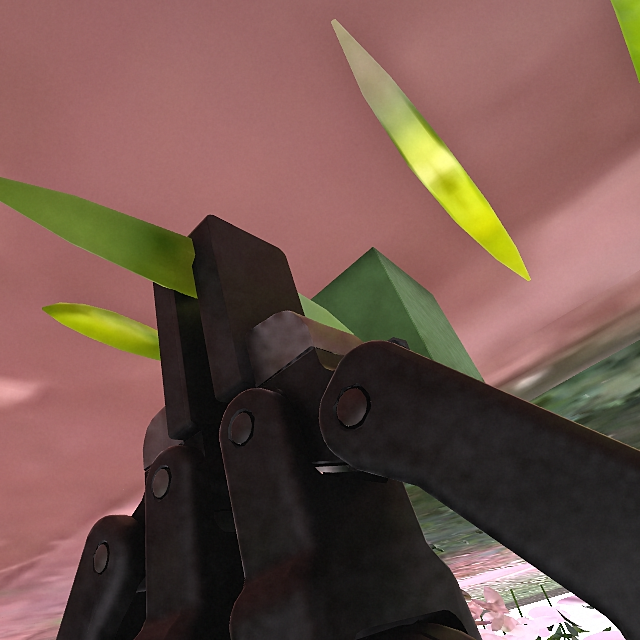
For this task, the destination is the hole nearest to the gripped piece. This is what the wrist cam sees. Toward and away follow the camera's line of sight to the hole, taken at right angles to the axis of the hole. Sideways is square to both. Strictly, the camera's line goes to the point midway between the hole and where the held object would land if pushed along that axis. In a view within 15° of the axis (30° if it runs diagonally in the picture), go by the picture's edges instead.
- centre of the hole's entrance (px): [392, 357]
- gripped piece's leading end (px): [353, 335]
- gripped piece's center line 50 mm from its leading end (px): [217, 280]
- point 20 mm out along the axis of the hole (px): [353, 336]
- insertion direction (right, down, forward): [0.64, 0.35, 0.68]
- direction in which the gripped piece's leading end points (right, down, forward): [0.62, 0.26, 0.74]
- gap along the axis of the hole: 18.5 mm
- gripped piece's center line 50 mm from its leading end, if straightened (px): [215, 259]
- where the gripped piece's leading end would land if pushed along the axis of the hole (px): [388, 355]
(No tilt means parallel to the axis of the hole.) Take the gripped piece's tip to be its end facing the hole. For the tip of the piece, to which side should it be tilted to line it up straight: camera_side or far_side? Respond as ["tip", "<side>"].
["tip", "camera_side"]
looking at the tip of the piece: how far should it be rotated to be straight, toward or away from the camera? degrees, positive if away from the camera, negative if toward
-5°
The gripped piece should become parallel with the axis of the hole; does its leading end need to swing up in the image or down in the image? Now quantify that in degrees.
down, 4°
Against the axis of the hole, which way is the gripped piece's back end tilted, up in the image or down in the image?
down
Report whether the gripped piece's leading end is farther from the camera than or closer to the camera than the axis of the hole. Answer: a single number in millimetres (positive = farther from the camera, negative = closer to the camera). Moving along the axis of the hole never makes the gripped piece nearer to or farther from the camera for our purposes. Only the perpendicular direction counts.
1.7
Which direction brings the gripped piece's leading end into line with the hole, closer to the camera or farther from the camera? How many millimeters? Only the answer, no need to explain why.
closer, 1.7 mm
